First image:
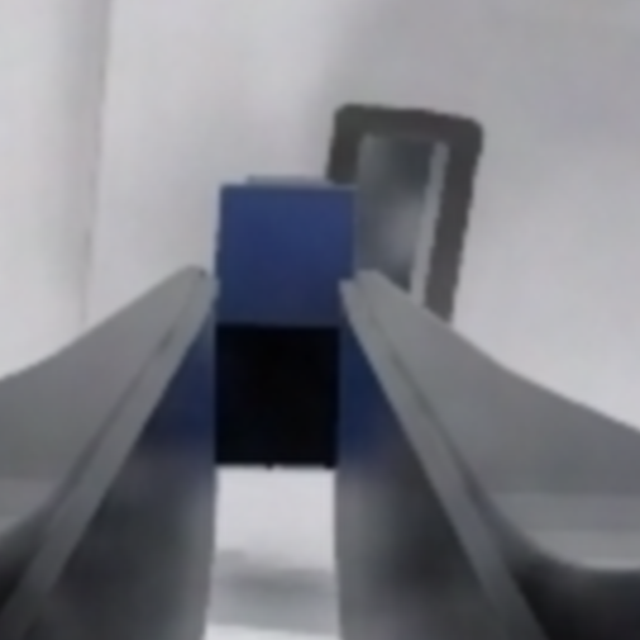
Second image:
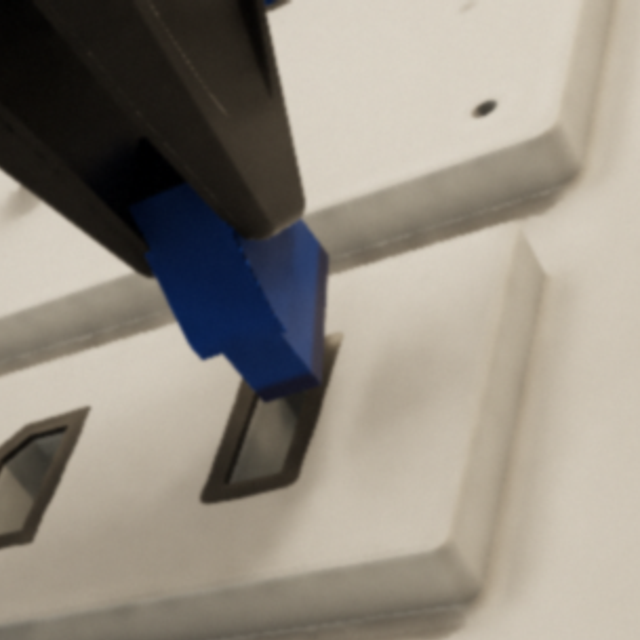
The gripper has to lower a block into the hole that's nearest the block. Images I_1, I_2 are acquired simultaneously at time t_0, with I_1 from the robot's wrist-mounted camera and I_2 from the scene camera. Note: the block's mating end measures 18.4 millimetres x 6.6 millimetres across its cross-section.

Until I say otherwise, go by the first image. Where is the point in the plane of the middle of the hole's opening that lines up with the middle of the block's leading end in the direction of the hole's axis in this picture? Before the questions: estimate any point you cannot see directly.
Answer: (286, 240)
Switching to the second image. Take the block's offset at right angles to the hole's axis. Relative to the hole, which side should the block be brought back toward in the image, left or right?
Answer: Left
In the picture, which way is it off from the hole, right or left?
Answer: right
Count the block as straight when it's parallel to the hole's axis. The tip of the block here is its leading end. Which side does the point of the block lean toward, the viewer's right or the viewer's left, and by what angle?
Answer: The viewer's right, 4°
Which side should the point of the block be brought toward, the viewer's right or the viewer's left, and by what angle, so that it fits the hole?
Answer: The viewer's left, 4°
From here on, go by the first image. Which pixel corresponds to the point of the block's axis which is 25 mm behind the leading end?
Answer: (281, 391)
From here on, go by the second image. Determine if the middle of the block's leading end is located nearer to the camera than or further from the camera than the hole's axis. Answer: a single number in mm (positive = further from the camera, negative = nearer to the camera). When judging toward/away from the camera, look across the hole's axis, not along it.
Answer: -4
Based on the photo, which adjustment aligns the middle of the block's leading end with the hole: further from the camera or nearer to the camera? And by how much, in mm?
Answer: Further, 4 mm
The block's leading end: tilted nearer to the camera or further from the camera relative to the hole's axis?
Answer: Further
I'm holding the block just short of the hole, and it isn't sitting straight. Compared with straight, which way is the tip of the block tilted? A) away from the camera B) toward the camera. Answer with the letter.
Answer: A
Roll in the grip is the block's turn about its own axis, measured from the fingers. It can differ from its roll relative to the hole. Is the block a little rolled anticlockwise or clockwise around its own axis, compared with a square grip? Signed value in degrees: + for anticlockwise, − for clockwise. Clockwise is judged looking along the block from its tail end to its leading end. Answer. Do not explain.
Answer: 0
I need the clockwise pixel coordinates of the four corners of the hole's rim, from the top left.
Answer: (263, 366), (320, 351), (281, 472), (221, 485)
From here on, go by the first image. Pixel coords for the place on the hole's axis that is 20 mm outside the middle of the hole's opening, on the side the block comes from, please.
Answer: (402, 354)
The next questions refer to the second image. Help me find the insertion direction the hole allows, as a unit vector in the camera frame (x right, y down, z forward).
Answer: [0.56, 0.67, 0.48]
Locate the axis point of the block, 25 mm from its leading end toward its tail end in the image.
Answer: (172, 166)
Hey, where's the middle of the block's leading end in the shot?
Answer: (297, 327)
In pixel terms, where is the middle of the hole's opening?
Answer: (272, 417)
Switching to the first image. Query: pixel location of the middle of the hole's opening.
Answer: (389, 247)
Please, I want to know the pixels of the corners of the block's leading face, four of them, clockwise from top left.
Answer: (245, 175), (331, 177), (324, 404), (241, 401)
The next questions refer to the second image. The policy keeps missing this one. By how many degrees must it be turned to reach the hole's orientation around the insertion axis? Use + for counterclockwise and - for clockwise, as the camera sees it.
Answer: -6°
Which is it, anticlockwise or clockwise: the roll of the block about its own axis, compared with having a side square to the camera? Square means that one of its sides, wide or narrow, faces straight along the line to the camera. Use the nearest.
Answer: Clockwise
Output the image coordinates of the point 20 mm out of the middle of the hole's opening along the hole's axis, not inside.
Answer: (181, 284)
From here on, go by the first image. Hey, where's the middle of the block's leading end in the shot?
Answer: (285, 291)
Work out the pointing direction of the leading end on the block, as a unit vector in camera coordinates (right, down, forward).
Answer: [0.04, -0.32, 0.95]
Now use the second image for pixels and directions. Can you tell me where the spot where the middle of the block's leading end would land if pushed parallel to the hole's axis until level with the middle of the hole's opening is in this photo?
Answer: (342, 397)
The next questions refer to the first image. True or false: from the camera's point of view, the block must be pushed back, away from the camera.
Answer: True
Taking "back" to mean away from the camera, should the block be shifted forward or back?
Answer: back
